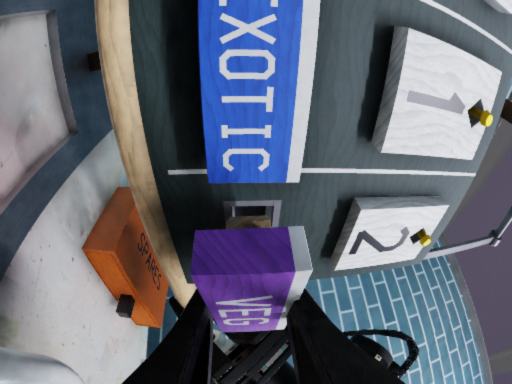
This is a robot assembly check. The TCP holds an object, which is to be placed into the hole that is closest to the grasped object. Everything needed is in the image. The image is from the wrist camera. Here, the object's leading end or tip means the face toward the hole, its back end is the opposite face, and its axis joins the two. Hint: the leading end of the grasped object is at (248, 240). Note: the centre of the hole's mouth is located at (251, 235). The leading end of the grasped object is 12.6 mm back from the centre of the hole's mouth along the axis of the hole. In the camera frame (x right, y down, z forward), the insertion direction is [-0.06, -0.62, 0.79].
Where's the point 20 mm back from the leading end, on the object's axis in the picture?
(250, 278)
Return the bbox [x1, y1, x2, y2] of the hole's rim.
[231, 206, 273, 258]
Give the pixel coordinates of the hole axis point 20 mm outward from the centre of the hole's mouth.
(253, 265)
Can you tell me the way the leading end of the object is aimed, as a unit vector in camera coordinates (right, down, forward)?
[-0.06, -0.71, 0.71]
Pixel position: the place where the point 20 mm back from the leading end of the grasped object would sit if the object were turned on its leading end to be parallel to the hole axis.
(250, 275)
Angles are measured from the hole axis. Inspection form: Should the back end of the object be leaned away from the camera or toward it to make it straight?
The back end should be leaned 7° toward the camera.
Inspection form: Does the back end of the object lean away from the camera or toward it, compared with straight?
The back end leans 7° away from the camera.
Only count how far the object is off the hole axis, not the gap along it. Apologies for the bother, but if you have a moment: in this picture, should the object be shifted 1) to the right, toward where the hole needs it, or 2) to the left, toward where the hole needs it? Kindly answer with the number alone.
1
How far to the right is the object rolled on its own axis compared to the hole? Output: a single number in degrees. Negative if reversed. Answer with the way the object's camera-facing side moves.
-2
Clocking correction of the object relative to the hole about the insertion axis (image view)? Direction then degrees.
CW 2 deg
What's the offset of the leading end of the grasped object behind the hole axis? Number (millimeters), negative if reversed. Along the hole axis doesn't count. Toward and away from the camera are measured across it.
-10.8
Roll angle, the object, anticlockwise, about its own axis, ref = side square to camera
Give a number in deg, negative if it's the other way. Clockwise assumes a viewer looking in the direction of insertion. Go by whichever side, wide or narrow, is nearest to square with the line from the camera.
-1
